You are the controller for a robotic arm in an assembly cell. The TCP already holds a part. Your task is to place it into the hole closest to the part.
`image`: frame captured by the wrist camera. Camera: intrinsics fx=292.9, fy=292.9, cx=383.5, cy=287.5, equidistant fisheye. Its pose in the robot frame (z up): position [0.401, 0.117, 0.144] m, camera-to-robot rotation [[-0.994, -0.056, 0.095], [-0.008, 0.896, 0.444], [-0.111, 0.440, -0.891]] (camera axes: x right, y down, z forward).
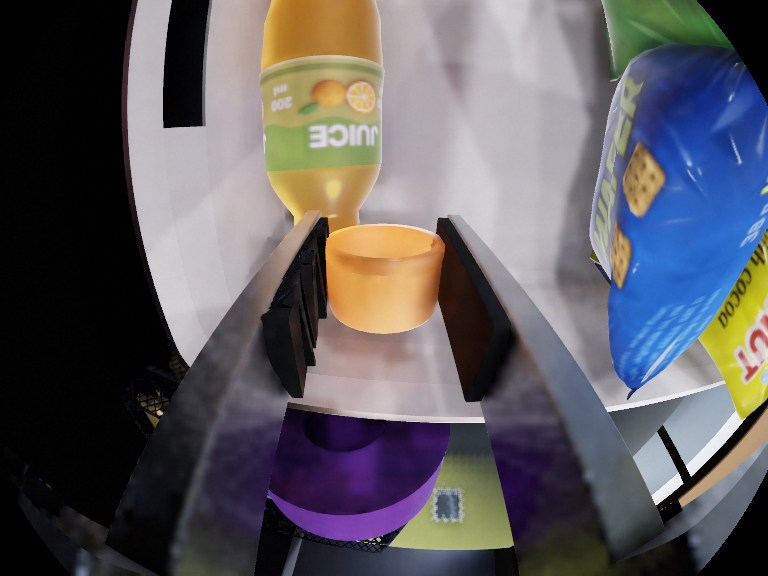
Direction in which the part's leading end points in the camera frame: [-0.01, 0.89, 0.46]
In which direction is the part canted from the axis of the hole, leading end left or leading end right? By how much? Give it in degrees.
0°
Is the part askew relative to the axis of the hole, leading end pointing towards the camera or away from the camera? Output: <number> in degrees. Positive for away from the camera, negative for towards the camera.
+1
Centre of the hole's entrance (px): [343, 415]
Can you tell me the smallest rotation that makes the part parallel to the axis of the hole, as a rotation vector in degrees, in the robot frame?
[1, 0, 0]
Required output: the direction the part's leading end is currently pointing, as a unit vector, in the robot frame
[0.00, 1.00, -0.02]
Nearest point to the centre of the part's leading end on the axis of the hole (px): [331, 310]
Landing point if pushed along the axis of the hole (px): [382, 409]
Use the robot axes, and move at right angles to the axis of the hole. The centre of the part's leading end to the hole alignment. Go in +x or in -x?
+x
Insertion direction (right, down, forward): [-0.01, 0.90, 0.44]
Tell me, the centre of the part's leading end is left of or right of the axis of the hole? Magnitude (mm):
14.5 mm right
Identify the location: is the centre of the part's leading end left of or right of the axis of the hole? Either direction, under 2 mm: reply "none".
Right
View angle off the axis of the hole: 39°
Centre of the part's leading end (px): [383, 304]
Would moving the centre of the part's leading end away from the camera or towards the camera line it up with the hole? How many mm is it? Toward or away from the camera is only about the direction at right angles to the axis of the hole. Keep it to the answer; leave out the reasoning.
2.0 mm towards
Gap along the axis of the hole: 45.2 mm
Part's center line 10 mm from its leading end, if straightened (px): [383, 271]
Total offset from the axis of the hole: 14.6 mm
